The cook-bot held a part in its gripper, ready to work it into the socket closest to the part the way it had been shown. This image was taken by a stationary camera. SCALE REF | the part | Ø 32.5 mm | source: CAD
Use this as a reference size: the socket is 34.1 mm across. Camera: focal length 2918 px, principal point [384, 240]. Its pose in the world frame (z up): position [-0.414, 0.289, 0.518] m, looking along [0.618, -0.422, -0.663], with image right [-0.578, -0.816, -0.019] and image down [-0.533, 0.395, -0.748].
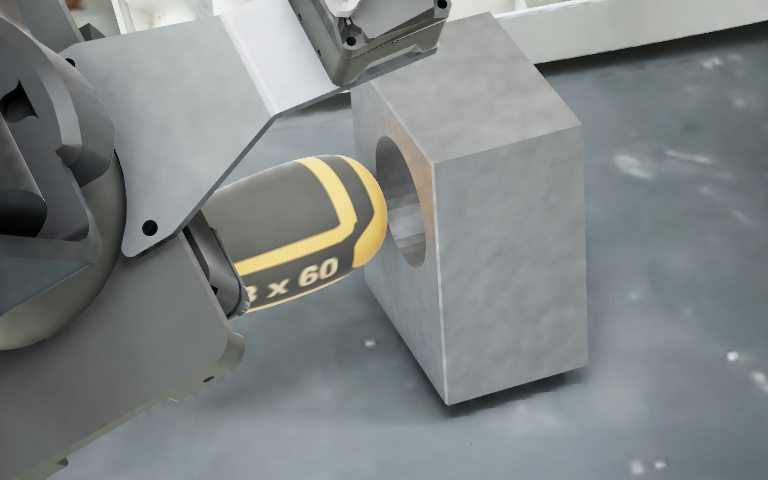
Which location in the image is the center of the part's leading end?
[375, 197]

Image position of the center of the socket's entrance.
[400, 202]

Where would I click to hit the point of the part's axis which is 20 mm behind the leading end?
[307, 222]

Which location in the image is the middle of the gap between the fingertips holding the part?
[151, 290]

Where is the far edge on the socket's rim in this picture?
[382, 206]

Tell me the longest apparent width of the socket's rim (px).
138

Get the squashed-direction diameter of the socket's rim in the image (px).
37

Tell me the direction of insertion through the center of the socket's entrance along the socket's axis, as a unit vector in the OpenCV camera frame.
[0.93, -0.25, 0.26]

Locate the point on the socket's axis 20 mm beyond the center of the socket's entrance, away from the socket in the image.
[324, 222]

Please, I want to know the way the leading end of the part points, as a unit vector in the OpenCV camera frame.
[0.84, -0.31, 0.44]

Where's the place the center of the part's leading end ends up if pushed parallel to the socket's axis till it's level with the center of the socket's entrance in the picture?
[382, 196]

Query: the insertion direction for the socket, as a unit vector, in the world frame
[-0.24, -0.97, 0.00]

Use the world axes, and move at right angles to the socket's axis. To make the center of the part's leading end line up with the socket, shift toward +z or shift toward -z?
+z

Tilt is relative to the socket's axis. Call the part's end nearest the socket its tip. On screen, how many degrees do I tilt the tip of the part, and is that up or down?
5°, down

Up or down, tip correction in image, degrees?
Down 5°

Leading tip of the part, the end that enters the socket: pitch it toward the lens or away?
Toward the lens

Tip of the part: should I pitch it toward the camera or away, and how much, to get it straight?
Toward, 11°

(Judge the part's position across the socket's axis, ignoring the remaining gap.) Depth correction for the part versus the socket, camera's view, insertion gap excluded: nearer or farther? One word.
nearer

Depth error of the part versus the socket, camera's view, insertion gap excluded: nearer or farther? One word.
farther

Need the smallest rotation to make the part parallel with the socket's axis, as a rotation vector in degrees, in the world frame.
[-4, 1, -11]

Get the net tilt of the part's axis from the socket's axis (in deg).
12
